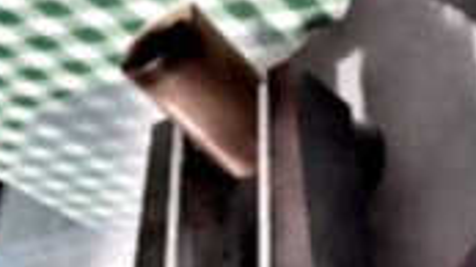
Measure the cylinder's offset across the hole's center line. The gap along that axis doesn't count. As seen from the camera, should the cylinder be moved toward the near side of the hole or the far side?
near
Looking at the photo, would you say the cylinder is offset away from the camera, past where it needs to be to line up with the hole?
Yes
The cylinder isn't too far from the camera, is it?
Yes, it is.
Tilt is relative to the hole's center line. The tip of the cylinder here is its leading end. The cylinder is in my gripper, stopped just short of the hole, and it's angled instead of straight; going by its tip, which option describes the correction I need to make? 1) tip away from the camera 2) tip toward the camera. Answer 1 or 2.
1
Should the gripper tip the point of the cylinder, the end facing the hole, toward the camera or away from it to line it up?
Away from it
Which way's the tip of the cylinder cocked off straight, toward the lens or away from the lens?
Toward
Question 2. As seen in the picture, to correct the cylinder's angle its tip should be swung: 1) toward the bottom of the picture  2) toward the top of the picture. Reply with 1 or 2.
2
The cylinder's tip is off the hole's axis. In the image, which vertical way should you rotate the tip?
Up
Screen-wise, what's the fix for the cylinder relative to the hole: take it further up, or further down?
Take it further up on the screen.
